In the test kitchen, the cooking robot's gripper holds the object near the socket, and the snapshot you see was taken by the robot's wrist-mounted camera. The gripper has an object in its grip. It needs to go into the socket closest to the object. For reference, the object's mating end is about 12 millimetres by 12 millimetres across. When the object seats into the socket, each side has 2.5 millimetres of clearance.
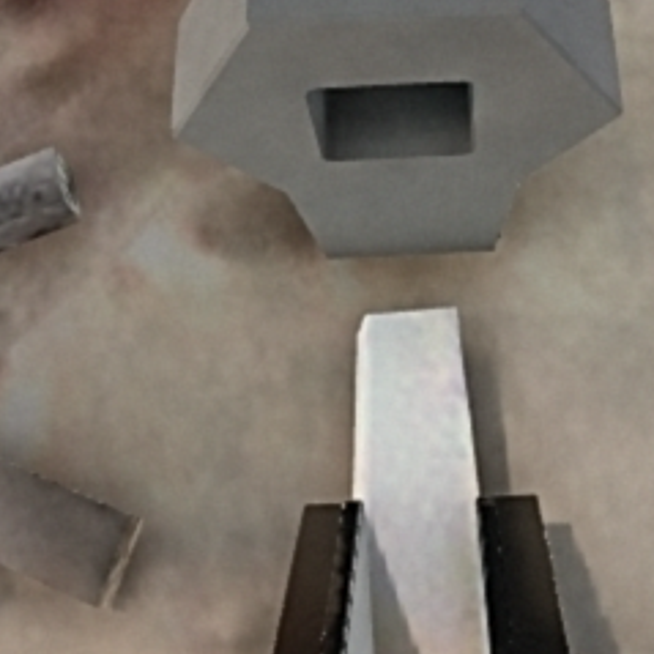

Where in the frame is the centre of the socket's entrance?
[395, 123]
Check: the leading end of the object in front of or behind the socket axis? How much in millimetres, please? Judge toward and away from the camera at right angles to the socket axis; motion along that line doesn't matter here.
23 mm behind
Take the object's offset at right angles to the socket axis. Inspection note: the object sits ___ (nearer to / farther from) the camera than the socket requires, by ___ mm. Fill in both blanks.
Farther from, 23 mm
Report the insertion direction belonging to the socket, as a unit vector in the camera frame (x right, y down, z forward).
[-0.05, -0.98, 0.20]
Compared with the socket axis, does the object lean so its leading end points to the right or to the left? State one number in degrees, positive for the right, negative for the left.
0
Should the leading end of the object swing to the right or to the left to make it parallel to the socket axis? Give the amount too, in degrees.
0°
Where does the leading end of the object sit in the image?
[405, 318]
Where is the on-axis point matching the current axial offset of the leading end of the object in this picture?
[399, 254]
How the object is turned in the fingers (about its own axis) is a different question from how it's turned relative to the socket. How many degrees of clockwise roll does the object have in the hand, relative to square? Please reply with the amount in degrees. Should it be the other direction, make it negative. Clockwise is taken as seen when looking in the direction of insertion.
11
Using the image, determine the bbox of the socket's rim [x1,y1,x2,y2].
[302, 80, 479, 162]
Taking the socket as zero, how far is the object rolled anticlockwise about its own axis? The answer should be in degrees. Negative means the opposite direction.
-10
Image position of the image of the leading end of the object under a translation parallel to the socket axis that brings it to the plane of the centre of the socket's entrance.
[401, 205]
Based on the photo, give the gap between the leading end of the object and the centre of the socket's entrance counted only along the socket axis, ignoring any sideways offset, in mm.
15
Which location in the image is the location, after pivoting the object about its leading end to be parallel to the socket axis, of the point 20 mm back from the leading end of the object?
[412, 484]
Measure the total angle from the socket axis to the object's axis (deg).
2
